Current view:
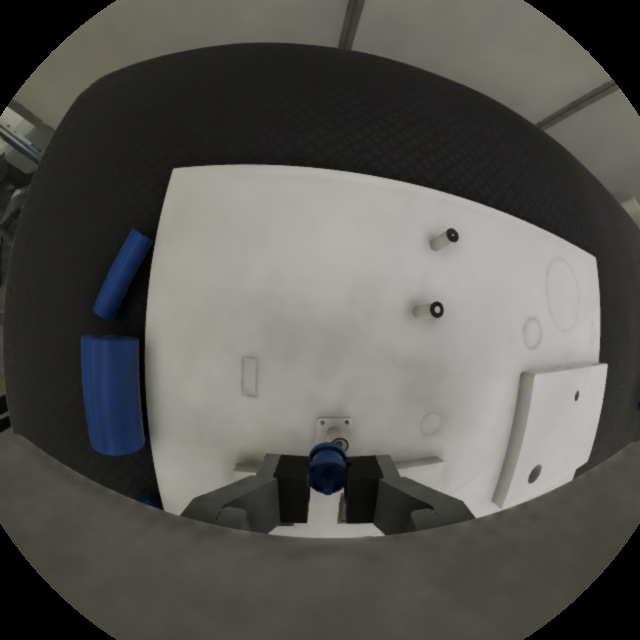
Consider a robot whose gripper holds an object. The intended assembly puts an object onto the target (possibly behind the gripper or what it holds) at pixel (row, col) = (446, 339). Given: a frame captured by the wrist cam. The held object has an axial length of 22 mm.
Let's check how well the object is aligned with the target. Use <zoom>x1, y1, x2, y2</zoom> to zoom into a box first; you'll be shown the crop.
<zoom>260, 400, 380, 520</zoom>
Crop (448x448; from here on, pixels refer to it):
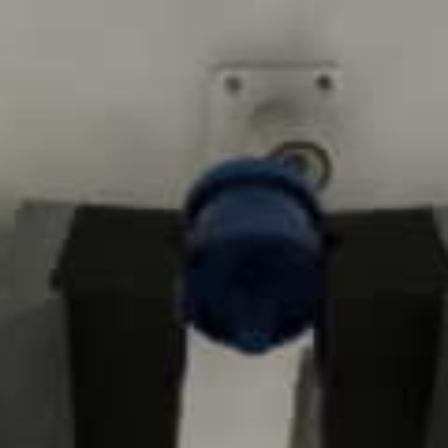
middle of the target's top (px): x=297, y=173
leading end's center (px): x=252, y=216
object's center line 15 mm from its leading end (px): x=253, y=295
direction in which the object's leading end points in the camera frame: [0.03, 0.02, 1.00]
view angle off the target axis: 28 degrees
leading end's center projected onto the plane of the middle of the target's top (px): x=232, y=149

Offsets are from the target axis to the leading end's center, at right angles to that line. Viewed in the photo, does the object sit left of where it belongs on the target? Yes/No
Yes

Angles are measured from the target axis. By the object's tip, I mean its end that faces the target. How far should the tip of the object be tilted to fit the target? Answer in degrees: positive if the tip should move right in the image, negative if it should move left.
-8°

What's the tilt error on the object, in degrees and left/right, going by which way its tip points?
8° right

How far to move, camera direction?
6.2 mm away from the camera.

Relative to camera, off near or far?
Near
